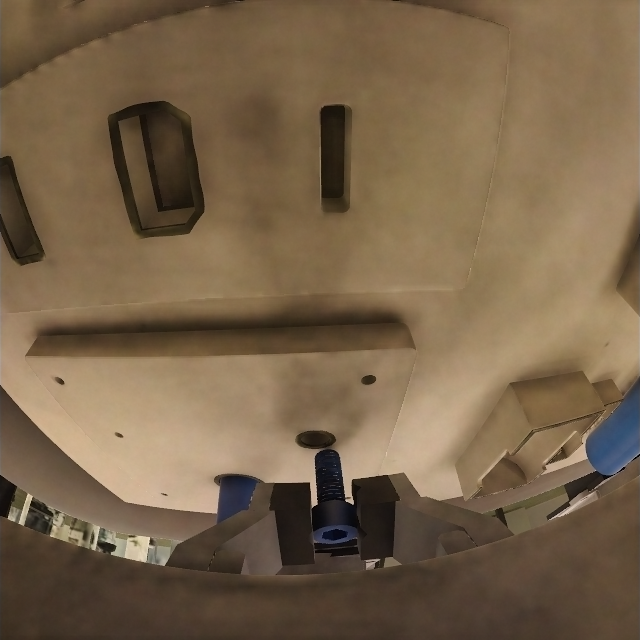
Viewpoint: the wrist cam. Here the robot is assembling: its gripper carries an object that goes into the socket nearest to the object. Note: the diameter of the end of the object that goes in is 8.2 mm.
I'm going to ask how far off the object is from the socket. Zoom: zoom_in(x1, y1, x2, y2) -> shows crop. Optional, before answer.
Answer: zoom_in(260, 400, 400, 540)
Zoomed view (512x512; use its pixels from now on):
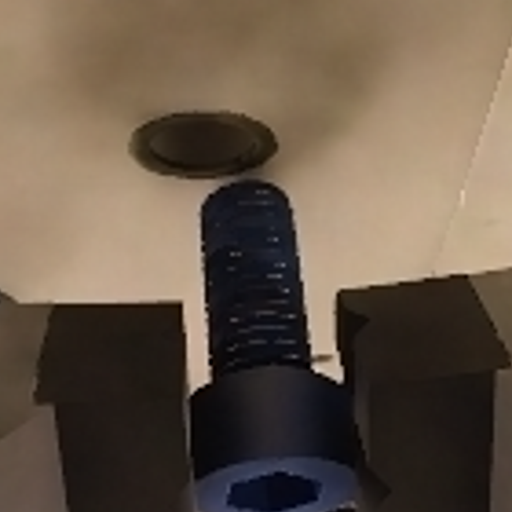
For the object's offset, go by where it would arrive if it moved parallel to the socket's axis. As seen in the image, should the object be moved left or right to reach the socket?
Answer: Left
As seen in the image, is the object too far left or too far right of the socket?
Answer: Too far right
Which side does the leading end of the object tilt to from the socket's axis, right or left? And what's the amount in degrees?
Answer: 1 deg left
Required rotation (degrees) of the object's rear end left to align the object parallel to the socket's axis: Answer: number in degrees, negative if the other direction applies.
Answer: 1
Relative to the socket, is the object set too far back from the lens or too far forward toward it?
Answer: Too far back from the lens, 7 mm.
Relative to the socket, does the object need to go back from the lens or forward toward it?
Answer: Forward toward the lens, 7 mm.
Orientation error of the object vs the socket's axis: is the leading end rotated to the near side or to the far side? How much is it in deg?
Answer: 13 deg to the far side
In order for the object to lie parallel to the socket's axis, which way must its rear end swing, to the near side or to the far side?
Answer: Far side
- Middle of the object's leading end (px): [246, 209]
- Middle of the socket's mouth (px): [202, 147]
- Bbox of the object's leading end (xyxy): [198, 179, 293, 237]
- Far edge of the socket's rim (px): [204, 171]
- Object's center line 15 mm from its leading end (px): [261, 351]
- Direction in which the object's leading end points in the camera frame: [-0.06, -0.47, 0.88]
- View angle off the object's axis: 52 deg
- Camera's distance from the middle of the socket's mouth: 10.3 cm
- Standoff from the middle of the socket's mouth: 3 mm
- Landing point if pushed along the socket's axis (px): [244, 179]
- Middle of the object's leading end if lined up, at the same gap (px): [204, 178]
